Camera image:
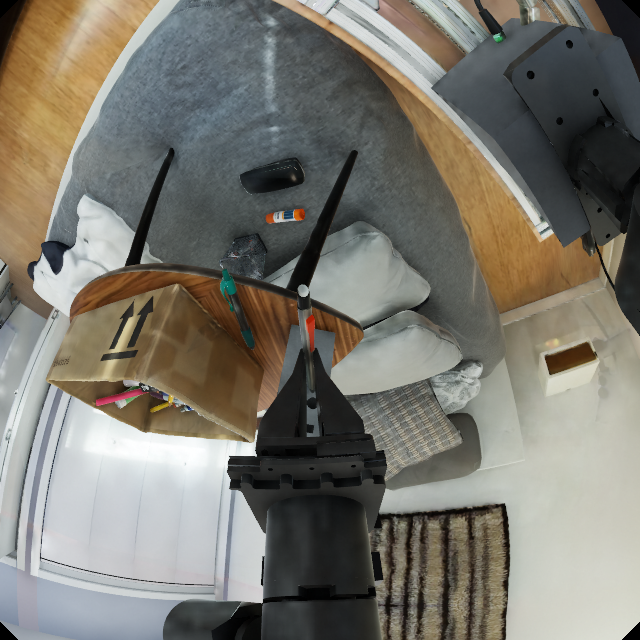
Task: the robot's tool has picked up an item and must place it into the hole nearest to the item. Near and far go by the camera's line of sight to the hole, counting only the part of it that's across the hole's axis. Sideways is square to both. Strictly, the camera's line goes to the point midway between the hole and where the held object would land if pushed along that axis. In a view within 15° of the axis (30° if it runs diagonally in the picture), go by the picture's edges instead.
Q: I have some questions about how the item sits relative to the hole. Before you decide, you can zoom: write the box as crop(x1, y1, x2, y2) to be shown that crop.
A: crop(270, 340, 370, 440)
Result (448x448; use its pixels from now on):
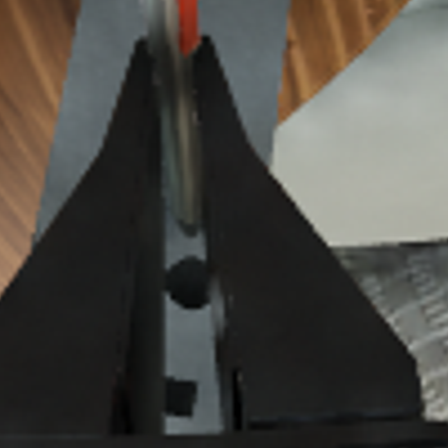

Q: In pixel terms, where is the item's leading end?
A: (192, 235)

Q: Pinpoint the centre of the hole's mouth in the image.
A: (192, 283)

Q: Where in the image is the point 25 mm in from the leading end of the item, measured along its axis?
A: (187, 191)

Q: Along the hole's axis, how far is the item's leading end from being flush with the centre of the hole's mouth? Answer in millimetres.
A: Can't tell exactly from this far: roughly 3 to 34 mm. A closer look would settle it.

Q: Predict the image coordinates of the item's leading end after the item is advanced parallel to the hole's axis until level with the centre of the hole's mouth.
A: (187, 246)

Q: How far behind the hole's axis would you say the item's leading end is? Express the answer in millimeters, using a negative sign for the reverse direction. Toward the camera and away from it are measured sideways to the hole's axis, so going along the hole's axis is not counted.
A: 8

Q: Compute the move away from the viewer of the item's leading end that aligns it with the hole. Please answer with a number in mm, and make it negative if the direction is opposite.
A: -8

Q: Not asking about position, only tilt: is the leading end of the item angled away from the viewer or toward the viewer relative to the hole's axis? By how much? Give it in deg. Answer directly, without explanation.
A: 5° away

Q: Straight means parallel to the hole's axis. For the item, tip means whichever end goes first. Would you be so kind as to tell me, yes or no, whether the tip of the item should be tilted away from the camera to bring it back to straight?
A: No

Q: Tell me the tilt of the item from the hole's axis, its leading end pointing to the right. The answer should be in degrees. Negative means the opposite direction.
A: 9

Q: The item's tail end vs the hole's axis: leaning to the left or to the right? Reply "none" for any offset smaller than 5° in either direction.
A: left

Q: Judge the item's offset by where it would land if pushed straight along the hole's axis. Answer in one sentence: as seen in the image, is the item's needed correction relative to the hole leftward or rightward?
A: Its needed correction is rightward.

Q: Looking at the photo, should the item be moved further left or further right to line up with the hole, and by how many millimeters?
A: Further right, 4 mm
